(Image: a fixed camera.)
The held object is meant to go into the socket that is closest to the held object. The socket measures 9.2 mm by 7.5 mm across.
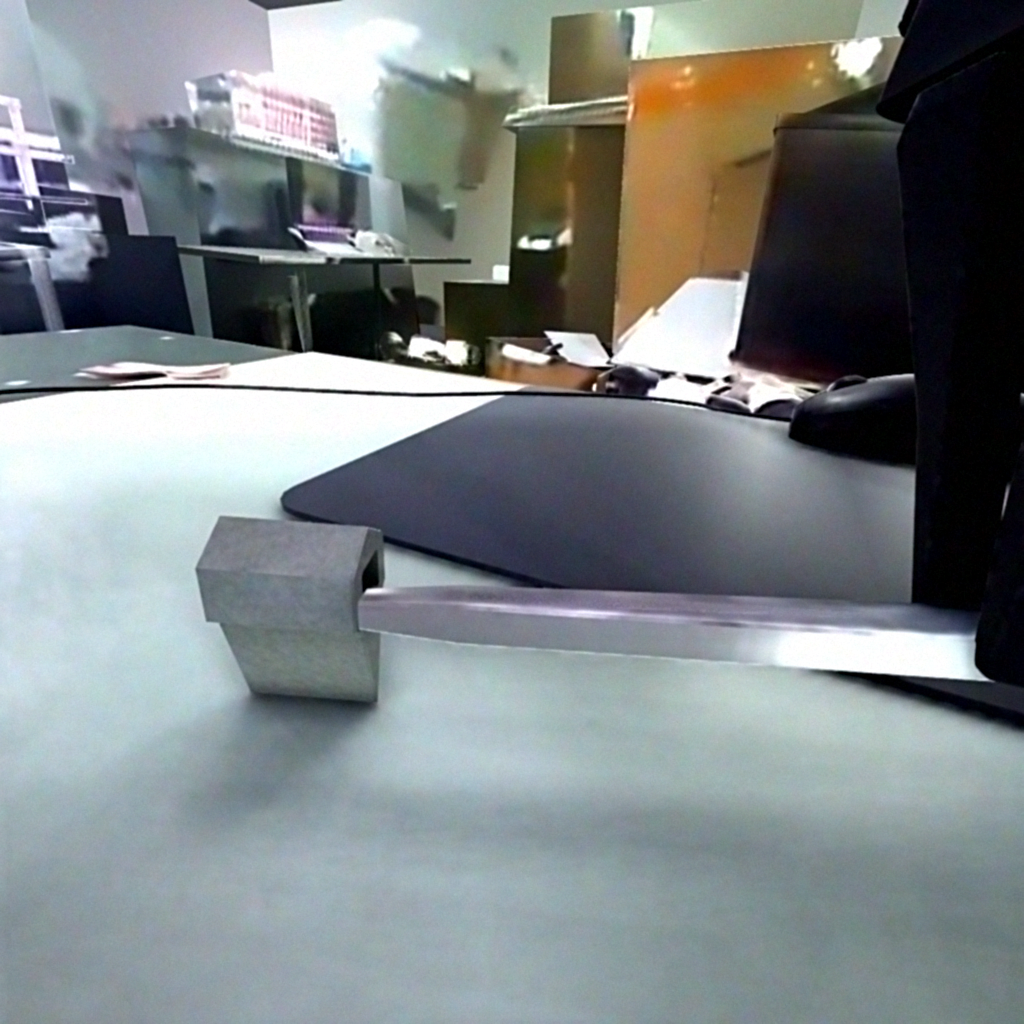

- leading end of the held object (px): [363, 608]
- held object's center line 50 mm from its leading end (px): [680, 625]
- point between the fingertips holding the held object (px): [983, 655]
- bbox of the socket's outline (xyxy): [361, 547, 379, 612]
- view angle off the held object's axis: 74 degrees
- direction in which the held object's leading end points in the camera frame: [-1.00, -0.05, 0.03]
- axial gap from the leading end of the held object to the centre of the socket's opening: 0.9 mm
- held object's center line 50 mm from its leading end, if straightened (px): [679, 633]
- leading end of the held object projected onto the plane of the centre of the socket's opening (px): [357, 608]
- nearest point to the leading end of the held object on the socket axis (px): [376, 579]

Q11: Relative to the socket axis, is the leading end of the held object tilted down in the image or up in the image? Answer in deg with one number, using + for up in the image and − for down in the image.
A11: -1

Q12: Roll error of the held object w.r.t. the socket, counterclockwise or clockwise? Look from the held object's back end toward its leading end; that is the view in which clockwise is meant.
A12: clockwise

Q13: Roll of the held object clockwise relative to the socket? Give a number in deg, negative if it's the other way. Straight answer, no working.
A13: 9

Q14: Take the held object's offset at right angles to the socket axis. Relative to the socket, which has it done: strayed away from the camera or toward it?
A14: toward

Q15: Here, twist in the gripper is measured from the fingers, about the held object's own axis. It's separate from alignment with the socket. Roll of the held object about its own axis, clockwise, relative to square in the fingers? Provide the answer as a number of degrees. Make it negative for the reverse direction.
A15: 7

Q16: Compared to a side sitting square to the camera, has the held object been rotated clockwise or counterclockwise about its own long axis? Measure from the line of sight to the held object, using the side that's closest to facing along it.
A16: counterclockwise
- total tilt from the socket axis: 2 degrees
